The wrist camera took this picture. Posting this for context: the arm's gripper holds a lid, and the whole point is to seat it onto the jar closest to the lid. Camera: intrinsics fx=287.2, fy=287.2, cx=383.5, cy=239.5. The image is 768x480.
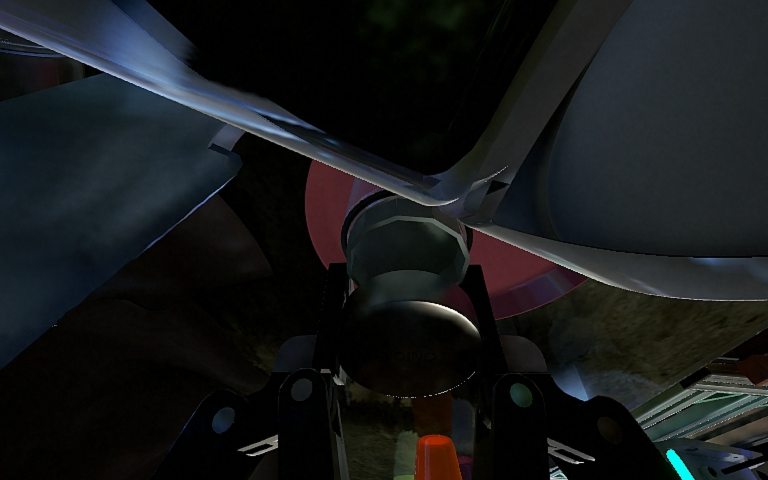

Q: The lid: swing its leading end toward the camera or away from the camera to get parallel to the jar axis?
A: toward

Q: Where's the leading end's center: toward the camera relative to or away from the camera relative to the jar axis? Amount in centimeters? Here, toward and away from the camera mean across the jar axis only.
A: away, 1.94 cm

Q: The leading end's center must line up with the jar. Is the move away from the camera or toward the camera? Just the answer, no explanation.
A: toward
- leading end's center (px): [407, 322]
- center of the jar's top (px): [406, 266]
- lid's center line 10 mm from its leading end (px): [408, 348]
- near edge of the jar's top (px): [405, 215]
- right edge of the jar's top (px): [470, 264]
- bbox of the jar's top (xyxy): [345, 215, 469, 304]
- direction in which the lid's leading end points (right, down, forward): [0.03, -0.51, 0.86]
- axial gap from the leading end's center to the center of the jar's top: 0.66 cm
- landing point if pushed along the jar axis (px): [406, 306]
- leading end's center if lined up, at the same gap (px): [407, 282]
